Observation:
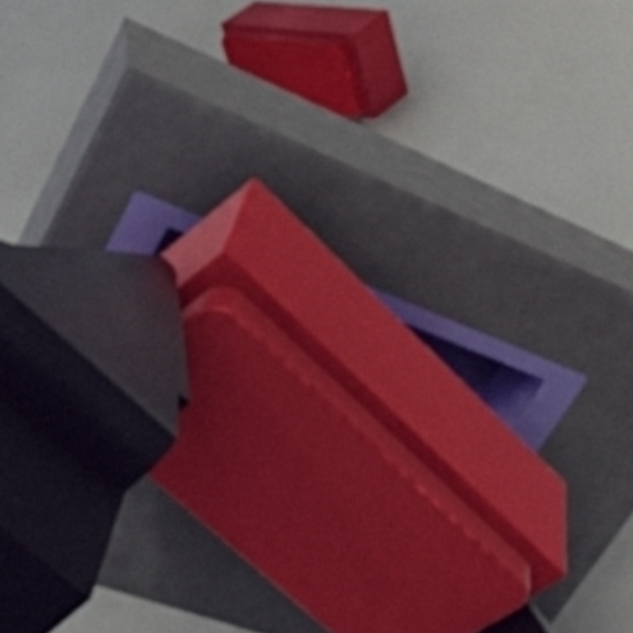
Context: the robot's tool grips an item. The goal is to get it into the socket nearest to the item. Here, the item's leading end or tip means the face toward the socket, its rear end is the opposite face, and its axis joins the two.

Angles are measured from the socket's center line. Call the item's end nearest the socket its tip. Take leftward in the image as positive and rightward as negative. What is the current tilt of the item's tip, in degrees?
-16°
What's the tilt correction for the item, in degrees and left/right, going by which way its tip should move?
16° left
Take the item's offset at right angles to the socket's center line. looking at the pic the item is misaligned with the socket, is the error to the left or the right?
to the right
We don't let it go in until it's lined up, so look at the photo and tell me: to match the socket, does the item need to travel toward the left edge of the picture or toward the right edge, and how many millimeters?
Toward the left edge, 2.7 mm
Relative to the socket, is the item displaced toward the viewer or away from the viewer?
Toward the viewer
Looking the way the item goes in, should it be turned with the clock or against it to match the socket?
Against it
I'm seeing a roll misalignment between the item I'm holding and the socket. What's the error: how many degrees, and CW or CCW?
18° CW
